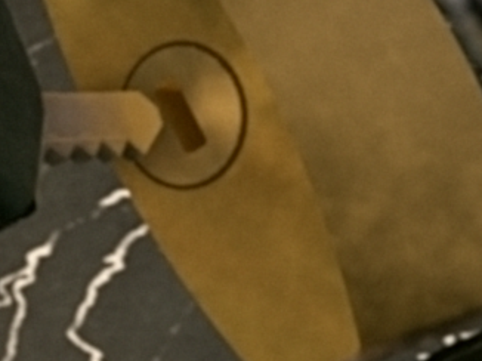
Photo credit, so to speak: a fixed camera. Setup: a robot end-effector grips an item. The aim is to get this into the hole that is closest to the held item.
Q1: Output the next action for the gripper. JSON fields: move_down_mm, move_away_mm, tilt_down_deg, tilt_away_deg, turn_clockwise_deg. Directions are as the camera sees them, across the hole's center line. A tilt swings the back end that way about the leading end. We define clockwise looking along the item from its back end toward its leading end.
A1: {"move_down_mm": 0.1, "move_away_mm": -0.6, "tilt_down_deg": 3, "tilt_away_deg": 0, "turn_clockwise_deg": -7}

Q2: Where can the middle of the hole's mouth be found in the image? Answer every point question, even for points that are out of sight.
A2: (180, 116)

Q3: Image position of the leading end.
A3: (151, 118)

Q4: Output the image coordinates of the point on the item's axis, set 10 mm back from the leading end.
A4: (80, 122)

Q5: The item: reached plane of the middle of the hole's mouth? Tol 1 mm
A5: No

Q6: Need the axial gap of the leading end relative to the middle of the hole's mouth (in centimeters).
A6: 0.36 cm

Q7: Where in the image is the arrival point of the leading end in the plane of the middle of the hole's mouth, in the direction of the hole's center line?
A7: (174, 115)

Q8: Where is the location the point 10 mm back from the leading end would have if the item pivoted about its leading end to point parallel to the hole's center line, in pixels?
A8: (81, 127)

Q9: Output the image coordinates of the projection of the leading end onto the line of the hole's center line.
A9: (157, 119)
